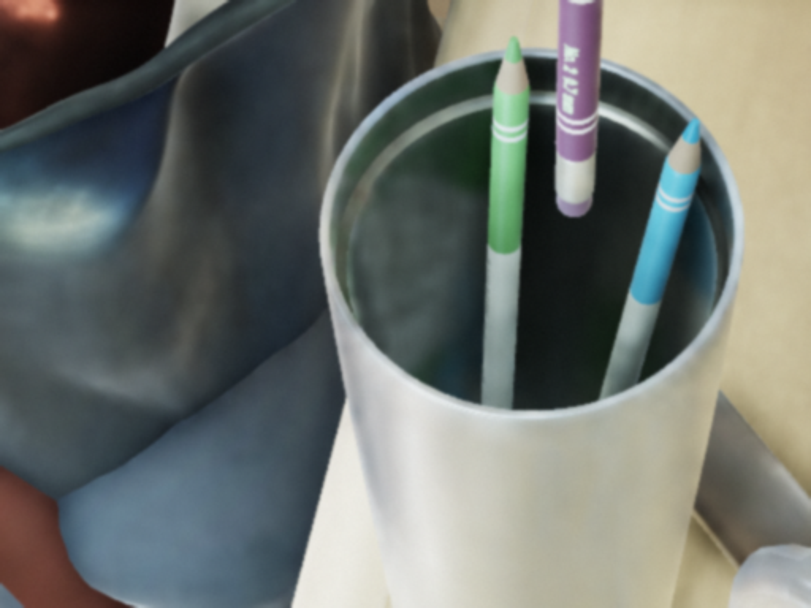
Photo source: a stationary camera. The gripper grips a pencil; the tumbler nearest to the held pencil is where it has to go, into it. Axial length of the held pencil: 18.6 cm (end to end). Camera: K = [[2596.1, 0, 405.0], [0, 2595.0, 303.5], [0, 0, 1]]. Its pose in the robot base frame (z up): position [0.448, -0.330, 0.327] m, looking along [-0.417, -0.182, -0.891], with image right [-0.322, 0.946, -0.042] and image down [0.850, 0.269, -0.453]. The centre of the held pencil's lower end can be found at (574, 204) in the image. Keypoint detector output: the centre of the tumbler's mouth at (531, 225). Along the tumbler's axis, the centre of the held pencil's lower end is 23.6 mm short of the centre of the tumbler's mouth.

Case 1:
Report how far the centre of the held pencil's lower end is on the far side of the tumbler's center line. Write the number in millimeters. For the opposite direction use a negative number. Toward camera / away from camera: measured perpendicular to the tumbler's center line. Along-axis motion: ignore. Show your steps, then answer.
Leading end at (574, 204), tumbler at (531, 225)
Gap along the axis ≈ 23.6 mm
Pushed straight in, it lands at (572, 266)
Its miss has a component of 40.2 px to the near side
Scale that way ≈ 4.75 px/mm
Offset = 40.2 / 4.75 = 8.5 mm
Answer: -8.5
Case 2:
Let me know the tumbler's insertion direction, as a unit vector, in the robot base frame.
[0.00, 0.00, -1.00]
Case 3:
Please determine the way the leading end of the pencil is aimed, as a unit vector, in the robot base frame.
[0.00, 0.00, -1.00]
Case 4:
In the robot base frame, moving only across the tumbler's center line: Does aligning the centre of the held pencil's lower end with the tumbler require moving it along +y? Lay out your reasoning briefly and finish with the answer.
Move right ≈ -7.7 mm, along [-0.28, 0.96, 0.00]
Move to the far side ≈ 8.5 mm, along [-0.96, -0.28, 0.00]
y: -7.7 × 0.96 + 8.5 × -0.28 = -9.8 mm
Answer: no
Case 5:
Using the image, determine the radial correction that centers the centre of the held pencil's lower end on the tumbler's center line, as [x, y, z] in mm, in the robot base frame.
[-5.9, -9.8, 0.0]
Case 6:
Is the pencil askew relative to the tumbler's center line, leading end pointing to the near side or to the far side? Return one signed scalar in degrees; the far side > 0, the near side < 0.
0
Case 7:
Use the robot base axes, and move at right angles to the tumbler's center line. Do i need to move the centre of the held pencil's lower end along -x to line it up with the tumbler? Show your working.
Move right ≈ -7.7 mm, along [-0.28, 0.96, 0.00]
Move to the far side ≈ 8.5 mm, along [-0.96, -0.28, 0.00]
x: -7.7 × -0.28 + 8.5 × -0.96 = -6.0 mm
Answer: yes
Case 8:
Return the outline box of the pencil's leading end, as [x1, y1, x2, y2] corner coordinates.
[556, 189, 591, 219]
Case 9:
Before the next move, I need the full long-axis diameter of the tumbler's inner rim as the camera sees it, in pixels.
406 px
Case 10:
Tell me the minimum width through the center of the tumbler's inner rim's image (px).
353 px
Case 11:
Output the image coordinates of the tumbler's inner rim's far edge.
(534, 53)
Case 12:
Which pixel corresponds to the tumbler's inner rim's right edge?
(735, 228)
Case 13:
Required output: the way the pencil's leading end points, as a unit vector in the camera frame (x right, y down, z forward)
[0.04, 0.45, 0.89]
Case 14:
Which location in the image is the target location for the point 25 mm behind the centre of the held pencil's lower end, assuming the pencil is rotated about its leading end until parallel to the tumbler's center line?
(576, 132)
